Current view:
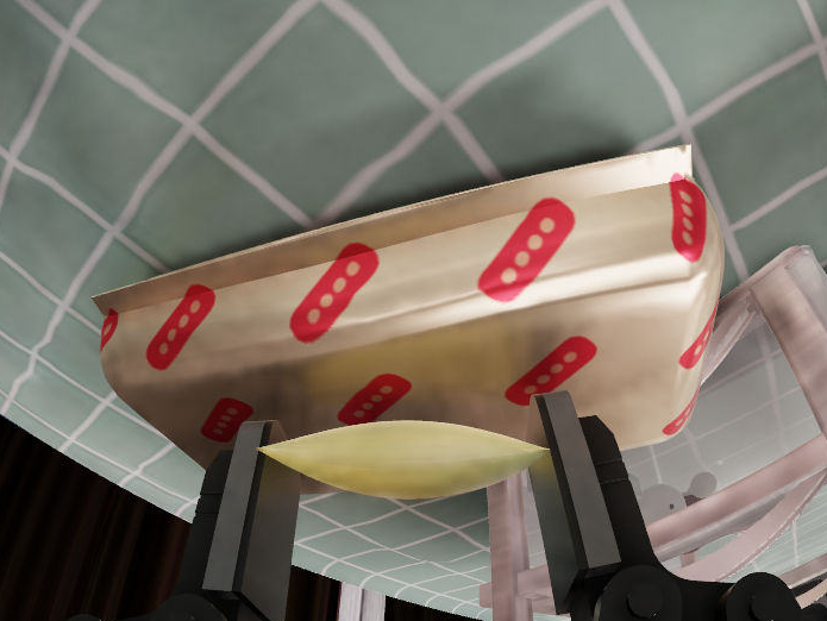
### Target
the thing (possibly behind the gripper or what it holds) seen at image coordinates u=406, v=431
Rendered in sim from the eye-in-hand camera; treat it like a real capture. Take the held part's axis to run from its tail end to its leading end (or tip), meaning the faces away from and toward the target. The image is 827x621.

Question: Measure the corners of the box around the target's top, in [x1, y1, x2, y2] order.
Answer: [124, 295, 704, 496]
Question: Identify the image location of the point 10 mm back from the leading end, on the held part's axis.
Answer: (407, 473)
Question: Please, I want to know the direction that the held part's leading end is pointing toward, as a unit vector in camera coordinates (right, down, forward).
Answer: [0.04, -0.93, 0.37]
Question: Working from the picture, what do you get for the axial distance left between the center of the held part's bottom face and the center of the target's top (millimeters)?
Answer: 10.0
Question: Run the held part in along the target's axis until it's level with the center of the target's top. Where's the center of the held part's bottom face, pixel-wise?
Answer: (409, 382)
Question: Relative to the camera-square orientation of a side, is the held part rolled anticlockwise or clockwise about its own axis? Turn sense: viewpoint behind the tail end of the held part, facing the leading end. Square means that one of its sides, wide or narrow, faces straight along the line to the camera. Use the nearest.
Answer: anticlockwise
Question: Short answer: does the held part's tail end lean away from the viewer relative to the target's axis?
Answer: yes
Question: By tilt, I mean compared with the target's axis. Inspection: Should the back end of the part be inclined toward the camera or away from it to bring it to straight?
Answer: The back end should be inclined 24.5° toward the camera.
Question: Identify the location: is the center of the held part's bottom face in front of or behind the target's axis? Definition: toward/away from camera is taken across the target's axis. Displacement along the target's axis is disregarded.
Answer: in front
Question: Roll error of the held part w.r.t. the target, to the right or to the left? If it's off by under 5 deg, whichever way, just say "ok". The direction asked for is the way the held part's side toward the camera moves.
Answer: right
